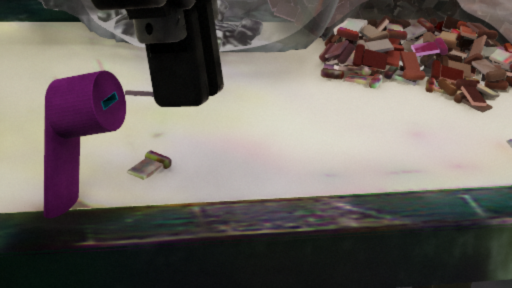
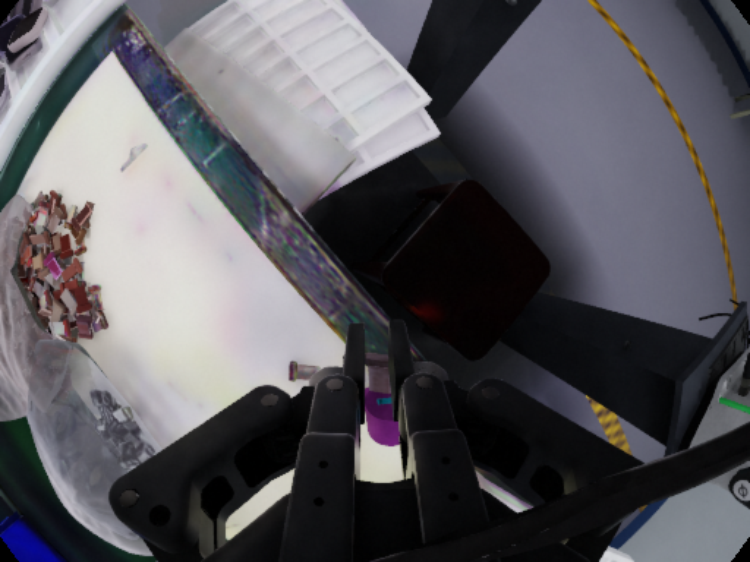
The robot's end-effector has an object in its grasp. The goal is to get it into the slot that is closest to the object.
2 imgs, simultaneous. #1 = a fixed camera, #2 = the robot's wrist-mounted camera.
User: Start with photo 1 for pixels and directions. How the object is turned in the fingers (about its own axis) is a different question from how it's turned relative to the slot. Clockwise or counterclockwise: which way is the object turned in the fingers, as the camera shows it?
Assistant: clockwise
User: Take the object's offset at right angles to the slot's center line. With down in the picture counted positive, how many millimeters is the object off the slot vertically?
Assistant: -1.5 mm
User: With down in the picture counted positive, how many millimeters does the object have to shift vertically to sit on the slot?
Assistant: 1.5 mm
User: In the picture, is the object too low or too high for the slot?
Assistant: It's too high in the picture.
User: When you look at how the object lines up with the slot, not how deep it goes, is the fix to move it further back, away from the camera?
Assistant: No
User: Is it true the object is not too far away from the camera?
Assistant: No
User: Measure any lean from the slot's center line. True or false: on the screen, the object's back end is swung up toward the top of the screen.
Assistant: False
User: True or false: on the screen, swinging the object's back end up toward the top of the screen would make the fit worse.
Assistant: False
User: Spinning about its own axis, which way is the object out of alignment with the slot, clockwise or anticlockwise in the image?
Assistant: It's out clockwise.
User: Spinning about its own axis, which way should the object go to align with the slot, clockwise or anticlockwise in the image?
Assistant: It should go anticlockwise.
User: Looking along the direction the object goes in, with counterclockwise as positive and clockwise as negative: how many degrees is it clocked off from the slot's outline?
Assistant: -24°
